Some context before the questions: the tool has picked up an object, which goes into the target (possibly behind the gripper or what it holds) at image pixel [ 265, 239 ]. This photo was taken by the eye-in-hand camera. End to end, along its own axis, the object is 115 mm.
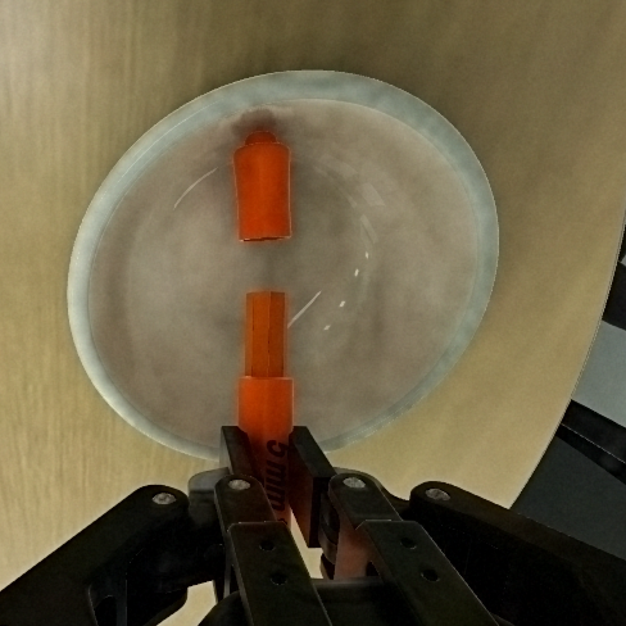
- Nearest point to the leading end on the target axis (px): (267, 292)
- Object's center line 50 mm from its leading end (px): (264, 448)
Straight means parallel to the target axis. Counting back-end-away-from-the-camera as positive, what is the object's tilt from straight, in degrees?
-8 degrees
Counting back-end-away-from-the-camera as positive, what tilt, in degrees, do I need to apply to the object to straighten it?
8 degrees
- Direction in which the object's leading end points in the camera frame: [0.01, -1.00, -0.05]
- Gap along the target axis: 18 mm
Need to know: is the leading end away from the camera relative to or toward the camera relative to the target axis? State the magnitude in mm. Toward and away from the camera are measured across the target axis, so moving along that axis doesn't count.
Hard to tell from this view: probably between 26 mm toward and 1 mm away. A closer look or another angle would help.
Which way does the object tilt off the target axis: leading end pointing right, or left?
Right
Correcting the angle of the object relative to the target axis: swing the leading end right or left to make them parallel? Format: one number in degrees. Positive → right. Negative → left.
-4
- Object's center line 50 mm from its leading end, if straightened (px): (274, 443)
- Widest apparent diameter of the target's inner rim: 45 px
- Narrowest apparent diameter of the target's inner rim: 3 px
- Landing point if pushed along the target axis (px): (264, 236)
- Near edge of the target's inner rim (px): (264, 237)
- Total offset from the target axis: 10 mm
